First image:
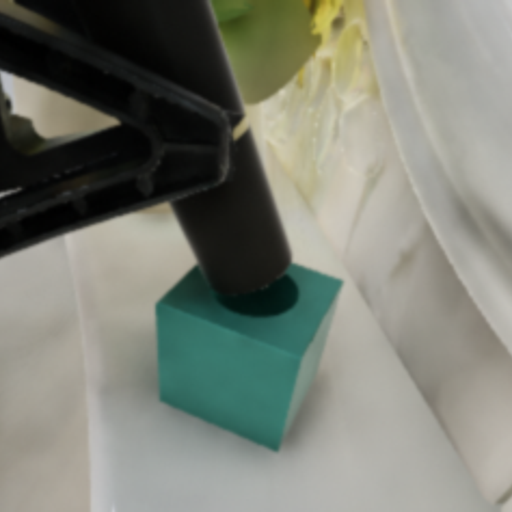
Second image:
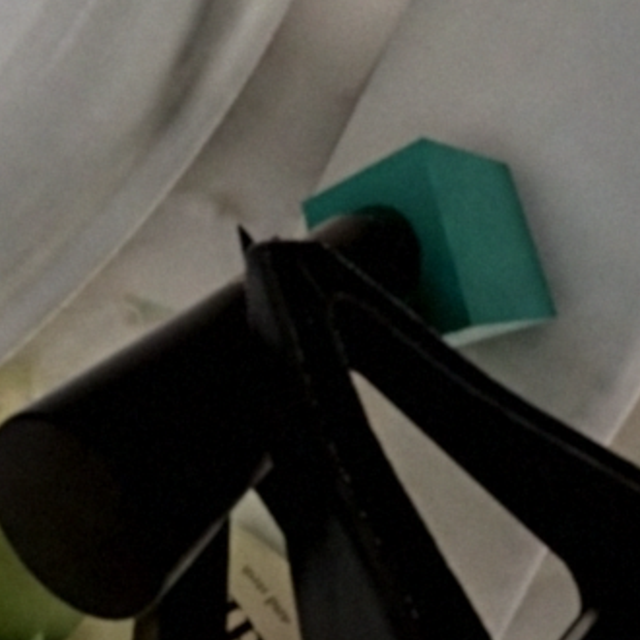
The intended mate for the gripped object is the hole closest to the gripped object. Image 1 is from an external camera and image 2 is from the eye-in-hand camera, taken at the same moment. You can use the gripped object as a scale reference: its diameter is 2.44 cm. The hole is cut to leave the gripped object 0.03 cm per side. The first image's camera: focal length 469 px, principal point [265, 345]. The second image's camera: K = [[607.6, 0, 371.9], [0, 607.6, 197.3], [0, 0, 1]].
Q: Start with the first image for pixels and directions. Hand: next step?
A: Tilt the gripped object's tail end 25.5° right, pivoting on its leading end. Move the gripped object 2 mm right and 1 mm towards the camera. Then guide it straight in.
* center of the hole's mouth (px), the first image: [254, 288]
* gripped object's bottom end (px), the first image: [250, 268]
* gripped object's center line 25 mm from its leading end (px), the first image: [215, 182]
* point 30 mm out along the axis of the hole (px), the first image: [268, 186]
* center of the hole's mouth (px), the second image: [374, 260]
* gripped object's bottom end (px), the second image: [359, 269]
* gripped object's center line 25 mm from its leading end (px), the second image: [301, 319]
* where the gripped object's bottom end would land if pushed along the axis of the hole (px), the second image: [376, 269]
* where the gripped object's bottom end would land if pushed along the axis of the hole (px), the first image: [248, 285]
